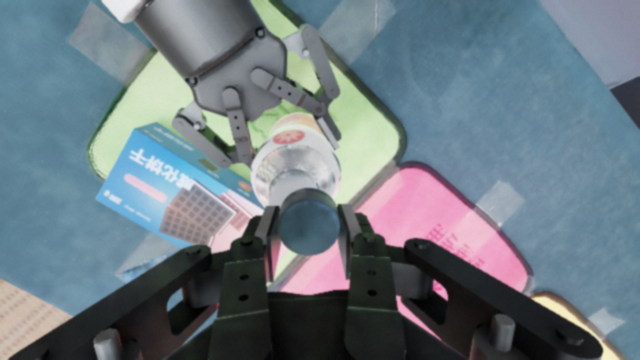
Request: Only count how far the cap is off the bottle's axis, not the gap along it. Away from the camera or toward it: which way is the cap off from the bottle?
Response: away

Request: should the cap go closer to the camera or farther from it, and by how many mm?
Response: closer to the camera, 3.1 mm

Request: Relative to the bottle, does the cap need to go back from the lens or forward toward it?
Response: Forward toward the lens, 3.1 mm.

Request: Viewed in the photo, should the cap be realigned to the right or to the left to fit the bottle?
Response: Left
